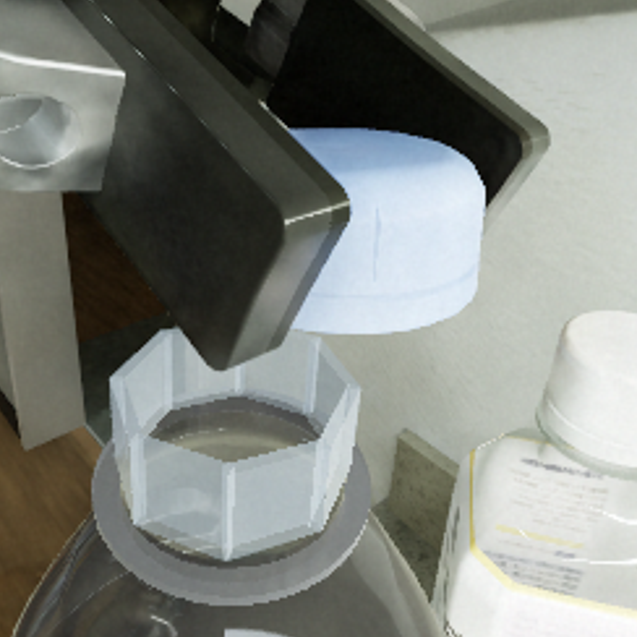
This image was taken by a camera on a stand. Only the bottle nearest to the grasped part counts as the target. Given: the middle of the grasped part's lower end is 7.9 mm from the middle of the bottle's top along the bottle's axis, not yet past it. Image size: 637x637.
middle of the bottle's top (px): (237, 382)
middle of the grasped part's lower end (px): (336, 273)
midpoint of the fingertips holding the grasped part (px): (409, 247)
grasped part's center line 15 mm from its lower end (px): (341, 148)
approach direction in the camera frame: [-0.05, 0.90, 0.43]
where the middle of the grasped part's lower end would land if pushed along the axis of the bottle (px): (331, 330)
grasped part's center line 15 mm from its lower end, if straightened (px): (347, 152)
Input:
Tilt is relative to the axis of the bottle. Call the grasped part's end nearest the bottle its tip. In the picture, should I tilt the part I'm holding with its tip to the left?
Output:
Yes
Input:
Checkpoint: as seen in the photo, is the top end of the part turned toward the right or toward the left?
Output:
left
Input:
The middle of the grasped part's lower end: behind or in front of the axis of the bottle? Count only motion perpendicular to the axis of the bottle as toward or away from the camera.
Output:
behind
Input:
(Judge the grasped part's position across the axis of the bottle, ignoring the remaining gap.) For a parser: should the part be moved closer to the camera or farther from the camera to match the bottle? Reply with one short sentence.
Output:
It should be moved closer to the camera.
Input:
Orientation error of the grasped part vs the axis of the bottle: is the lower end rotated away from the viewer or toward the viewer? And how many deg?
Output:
toward, 6°
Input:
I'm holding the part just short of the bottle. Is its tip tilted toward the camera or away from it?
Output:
Toward the camera.
